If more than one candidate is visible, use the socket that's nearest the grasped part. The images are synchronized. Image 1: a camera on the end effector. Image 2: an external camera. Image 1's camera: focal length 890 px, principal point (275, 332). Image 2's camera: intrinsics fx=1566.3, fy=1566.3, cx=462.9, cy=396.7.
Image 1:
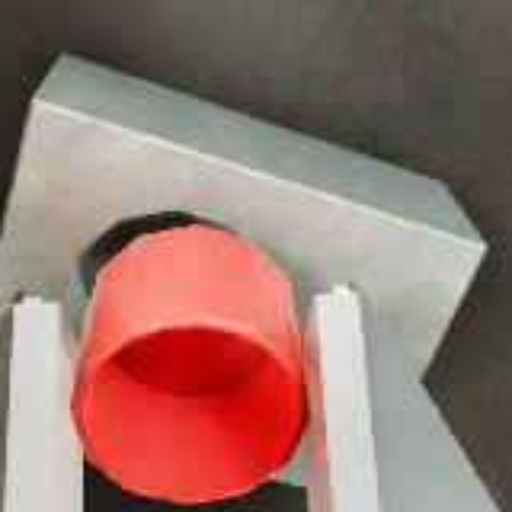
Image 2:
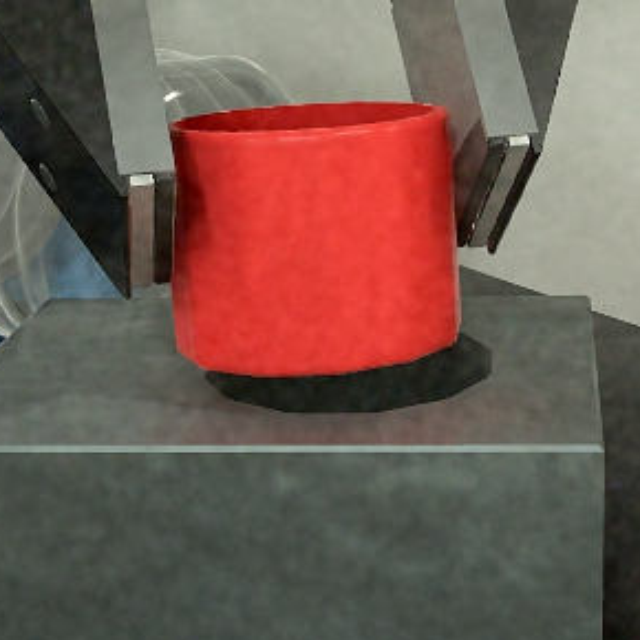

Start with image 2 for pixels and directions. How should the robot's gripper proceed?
Tilt the grasped part's back end 4° toward the camera, pivoting on its leading end. Move the grasped part 3.6 mm right and 1.0 mm away from the camera. Then slide it straight in.
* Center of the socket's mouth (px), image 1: (171, 309)
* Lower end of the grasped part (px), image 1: (192, 315)
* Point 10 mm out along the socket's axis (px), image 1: (169, 336)
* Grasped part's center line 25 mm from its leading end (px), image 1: (193, 402)
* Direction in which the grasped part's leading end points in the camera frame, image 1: [-0.08, -0.54, 0.84]
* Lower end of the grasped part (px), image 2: (321, 343)
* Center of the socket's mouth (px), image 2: (351, 363)
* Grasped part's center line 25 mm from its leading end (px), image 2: (305, 145)
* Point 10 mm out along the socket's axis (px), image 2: (347, 288)
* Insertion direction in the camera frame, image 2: [0.02, 0.94, 0.34]
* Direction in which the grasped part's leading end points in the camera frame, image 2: [0.05, 0.96, 0.29]
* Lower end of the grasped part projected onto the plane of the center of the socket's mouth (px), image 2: (323, 367)
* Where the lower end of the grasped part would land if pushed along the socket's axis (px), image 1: (192, 307)
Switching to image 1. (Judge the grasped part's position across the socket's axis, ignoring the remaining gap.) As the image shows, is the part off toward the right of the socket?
Yes
